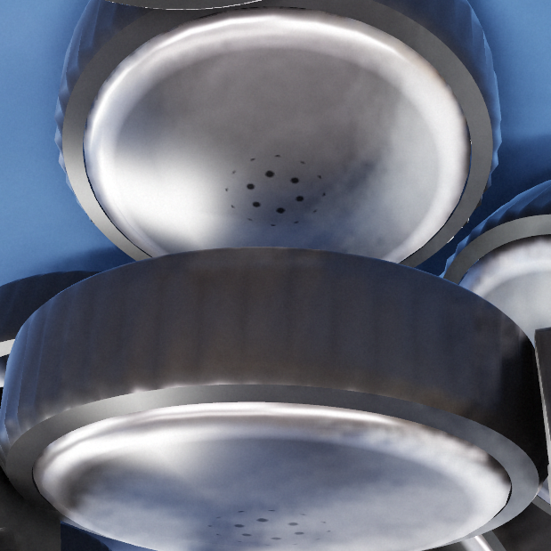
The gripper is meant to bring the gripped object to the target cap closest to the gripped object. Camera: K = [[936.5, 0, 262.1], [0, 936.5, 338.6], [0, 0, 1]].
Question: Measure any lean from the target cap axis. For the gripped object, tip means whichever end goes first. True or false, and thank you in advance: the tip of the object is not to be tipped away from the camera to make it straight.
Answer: False

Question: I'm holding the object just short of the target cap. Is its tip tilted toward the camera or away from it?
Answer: Toward the camera.

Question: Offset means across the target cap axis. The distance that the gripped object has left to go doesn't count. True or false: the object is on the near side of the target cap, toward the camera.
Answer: False

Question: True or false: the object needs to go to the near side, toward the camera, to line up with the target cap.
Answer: True
